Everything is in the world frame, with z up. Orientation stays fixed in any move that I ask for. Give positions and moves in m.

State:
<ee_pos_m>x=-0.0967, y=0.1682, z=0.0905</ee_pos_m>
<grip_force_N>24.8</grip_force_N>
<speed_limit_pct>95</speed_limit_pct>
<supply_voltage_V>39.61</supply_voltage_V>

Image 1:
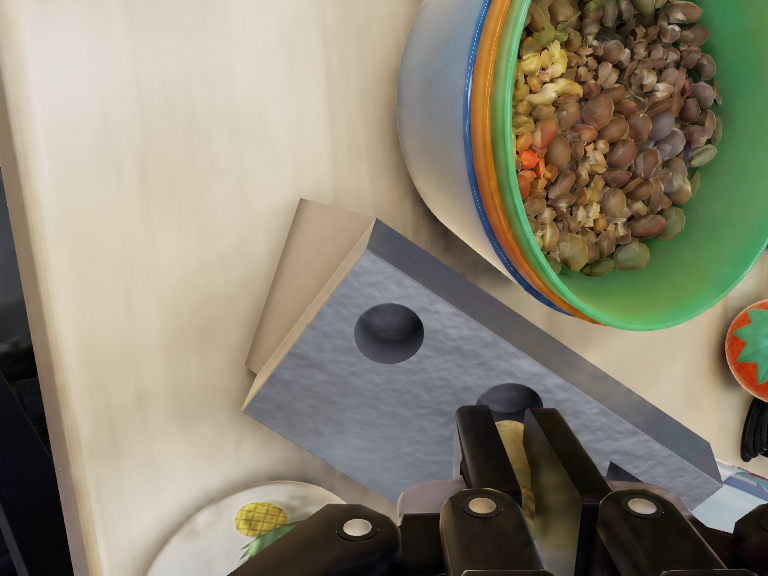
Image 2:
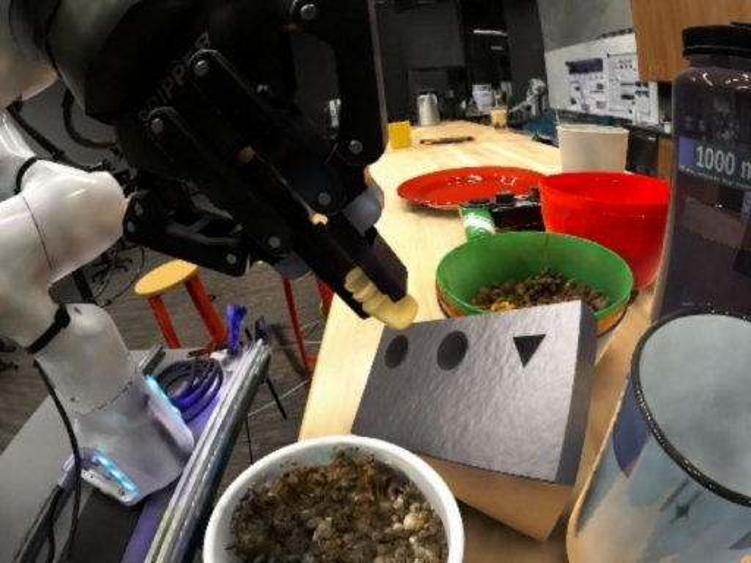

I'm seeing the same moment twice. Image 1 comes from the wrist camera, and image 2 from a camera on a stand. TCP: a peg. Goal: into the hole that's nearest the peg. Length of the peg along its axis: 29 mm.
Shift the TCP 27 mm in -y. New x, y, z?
x=-0.0967, y=0.1412, z=0.0905
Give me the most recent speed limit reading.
95%
